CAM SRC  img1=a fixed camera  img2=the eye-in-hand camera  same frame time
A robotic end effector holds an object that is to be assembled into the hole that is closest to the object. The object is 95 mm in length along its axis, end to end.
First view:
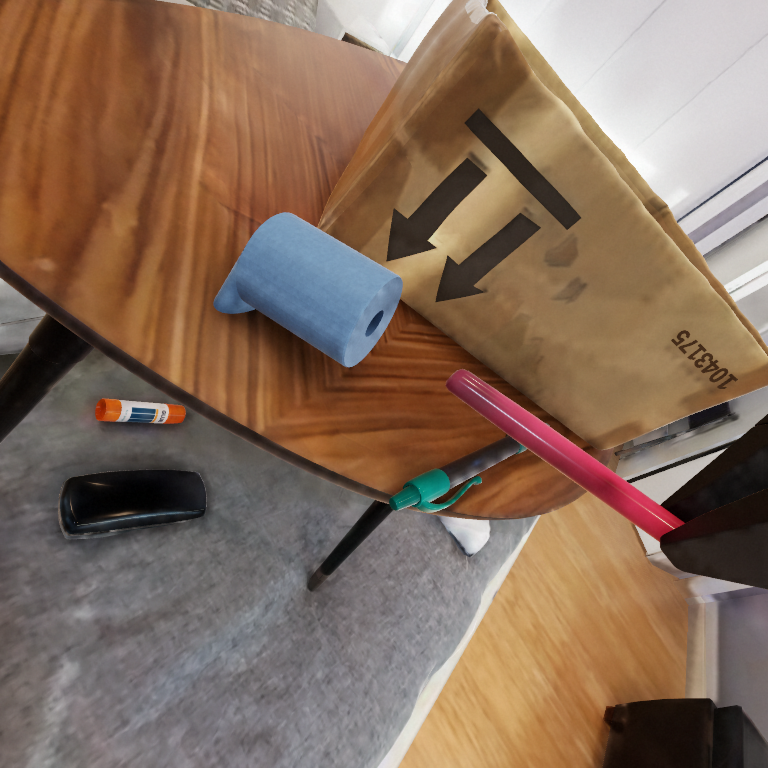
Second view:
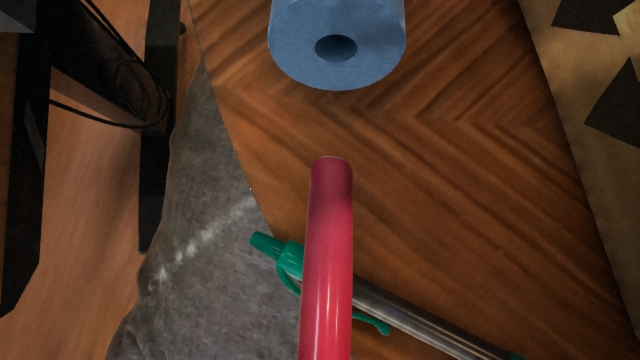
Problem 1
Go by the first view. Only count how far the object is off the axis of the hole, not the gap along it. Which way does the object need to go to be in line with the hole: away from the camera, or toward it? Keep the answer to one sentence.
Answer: It needs to go toward the camera.
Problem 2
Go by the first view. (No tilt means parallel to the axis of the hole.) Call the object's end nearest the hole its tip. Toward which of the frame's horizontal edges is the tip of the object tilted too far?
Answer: Toward the top edge
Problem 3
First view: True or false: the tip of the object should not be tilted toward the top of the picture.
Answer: True
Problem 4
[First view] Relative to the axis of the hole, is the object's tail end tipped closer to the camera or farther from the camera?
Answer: Farther
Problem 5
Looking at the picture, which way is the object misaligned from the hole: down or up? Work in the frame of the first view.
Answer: Down
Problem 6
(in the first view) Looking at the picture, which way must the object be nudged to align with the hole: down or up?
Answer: Up
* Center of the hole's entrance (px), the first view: (374, 323)
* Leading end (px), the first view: (449, 375)
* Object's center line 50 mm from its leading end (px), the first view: (581, 469)
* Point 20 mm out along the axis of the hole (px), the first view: (424, 354)
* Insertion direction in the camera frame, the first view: [-0.83, -0.53, 0.18]
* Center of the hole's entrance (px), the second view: (335, 48)
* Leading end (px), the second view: (332, 158)
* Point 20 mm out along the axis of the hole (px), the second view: (333, 114)
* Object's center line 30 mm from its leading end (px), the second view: (325, 293)
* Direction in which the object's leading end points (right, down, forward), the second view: [0.05, -0.94, 0.34]
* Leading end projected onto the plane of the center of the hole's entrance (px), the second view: (336, 55)
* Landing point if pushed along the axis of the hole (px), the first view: (373, 328)
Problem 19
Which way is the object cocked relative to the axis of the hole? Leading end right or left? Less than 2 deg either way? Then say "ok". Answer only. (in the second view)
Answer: ok
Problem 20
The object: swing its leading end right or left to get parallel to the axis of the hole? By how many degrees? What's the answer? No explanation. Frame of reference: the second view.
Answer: 0 deg
